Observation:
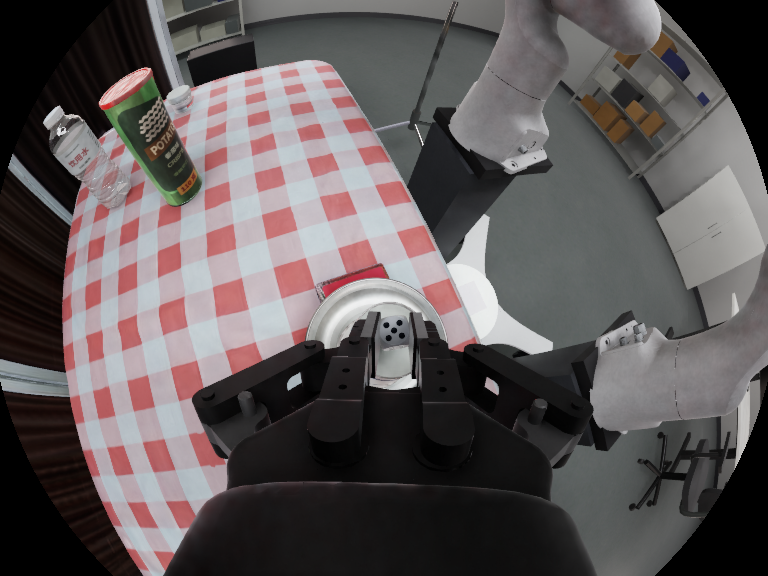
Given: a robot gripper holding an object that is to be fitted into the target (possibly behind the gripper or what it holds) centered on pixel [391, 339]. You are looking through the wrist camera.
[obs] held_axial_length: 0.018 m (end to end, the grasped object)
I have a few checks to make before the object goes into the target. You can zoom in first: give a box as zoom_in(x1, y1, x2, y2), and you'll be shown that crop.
zoom_in(320, 250, 450, 380)
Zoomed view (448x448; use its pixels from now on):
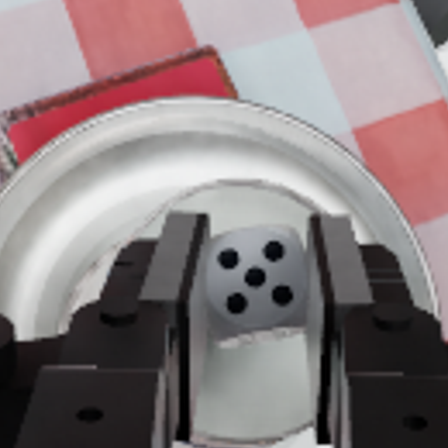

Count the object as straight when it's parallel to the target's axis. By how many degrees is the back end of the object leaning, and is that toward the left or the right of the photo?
12°, toward the left.

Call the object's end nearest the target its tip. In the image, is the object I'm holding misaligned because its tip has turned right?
Yes

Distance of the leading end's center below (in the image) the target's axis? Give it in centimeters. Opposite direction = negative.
0.0
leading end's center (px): (256, 295)
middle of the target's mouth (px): (245, 308)
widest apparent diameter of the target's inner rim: 257 px
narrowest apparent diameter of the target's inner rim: 250 px
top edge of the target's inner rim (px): (244, 182)
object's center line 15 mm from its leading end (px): (255, 280)
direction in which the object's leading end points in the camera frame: [0.04, 0.34, 0.94]

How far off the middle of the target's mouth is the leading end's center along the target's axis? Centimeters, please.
Unclear from nearly end-on: roughly 0.5 to 2.4 cm. A side view would help.
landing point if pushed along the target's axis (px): (241, 306)
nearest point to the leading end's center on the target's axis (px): (260, 298)
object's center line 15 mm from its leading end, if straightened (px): (275, 281)
